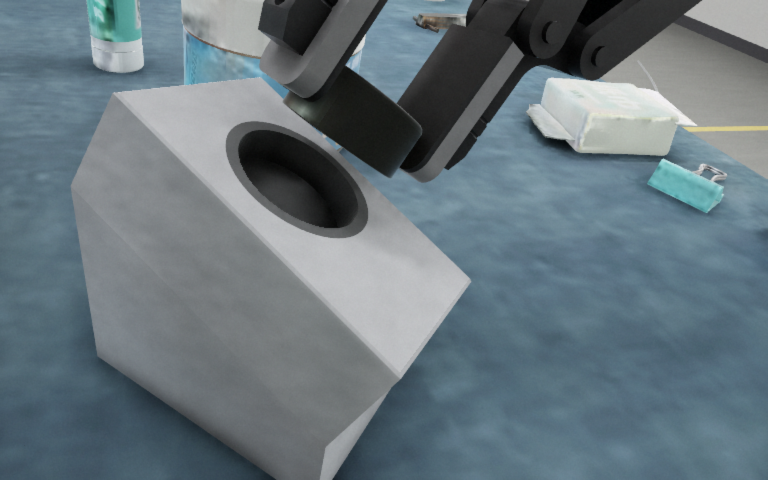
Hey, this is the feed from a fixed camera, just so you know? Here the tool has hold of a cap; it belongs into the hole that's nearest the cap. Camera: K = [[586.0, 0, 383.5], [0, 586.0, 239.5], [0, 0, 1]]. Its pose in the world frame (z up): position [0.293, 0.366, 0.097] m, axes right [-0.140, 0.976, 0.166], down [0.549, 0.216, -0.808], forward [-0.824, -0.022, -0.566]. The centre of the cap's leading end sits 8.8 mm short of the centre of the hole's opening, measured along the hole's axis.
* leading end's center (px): (335, 144)
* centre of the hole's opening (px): (301, 177)
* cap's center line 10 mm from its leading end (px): (361, 107)
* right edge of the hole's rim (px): (356, 217)
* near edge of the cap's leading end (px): (334, 145)
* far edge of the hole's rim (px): (319, 152)
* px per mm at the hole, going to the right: 4.5
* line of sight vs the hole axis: 60°
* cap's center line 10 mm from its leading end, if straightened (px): (359, 110)
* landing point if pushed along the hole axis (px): (314, 171)
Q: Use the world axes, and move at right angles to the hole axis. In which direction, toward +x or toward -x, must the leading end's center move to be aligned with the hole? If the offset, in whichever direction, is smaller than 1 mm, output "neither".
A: +x
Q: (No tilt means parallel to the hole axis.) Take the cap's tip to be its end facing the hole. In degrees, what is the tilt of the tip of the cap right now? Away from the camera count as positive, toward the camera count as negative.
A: -24°
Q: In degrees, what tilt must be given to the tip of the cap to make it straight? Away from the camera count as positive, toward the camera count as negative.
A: +24°
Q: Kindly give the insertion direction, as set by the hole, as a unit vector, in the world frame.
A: [0.04, -0.43, -0.90]
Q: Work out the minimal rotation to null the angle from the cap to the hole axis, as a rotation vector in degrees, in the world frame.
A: [2, 22, -10]
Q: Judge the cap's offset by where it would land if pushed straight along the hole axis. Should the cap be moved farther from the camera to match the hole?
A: No
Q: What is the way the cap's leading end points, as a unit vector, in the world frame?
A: [0.44, -0.41, -0.80]
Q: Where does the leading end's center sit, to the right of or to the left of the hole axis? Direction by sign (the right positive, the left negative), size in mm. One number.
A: 2
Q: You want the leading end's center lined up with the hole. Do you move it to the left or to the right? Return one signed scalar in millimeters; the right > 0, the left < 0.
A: -2
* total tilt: 24°
